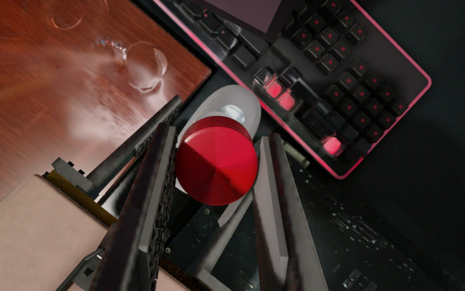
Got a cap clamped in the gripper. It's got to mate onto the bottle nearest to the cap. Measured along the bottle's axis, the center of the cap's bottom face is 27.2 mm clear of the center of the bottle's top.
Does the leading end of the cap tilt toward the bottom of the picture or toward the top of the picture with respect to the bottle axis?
up
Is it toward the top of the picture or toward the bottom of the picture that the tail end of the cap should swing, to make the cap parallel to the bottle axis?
up
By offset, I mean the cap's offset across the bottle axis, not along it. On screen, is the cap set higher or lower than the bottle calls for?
lower
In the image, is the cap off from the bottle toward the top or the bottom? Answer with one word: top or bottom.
bottom
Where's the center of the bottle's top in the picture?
(215, 136)
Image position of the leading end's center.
(216, 152)
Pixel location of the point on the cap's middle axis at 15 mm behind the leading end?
(216, 165)
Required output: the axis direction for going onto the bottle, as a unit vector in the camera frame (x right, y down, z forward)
[-0.06, 0.01, 1.00]
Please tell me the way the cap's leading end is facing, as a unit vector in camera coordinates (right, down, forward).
[-0.05, -0.27, 0.96]
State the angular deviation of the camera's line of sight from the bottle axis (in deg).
2°
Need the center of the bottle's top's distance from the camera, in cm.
15.4 cm
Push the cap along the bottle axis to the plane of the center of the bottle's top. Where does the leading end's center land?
(216, 151)
